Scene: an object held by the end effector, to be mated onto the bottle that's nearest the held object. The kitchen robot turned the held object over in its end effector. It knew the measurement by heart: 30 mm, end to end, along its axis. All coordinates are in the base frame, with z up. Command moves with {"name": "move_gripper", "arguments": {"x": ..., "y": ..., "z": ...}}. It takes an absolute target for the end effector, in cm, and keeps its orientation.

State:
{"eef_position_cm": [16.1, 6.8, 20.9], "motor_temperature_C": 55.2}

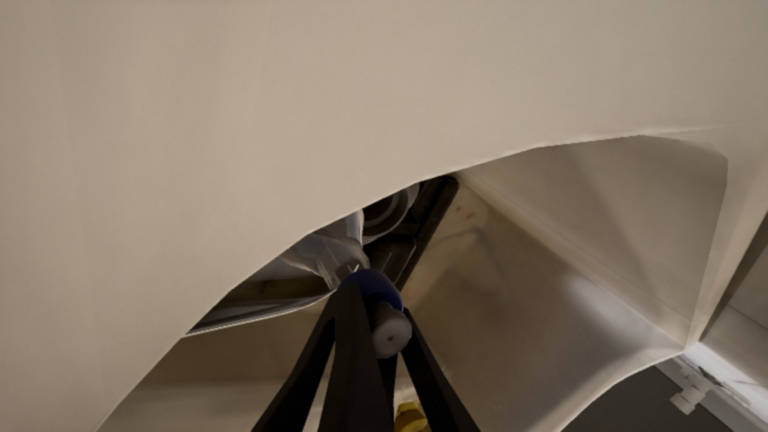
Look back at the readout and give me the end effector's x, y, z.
[16.1, 6.8, 20.9]

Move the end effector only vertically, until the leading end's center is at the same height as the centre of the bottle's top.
{"name": "move_gripper", "arguments": {"x": 16.1, "y": 6.8, "z": 20.1}}

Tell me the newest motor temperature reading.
55.2 C
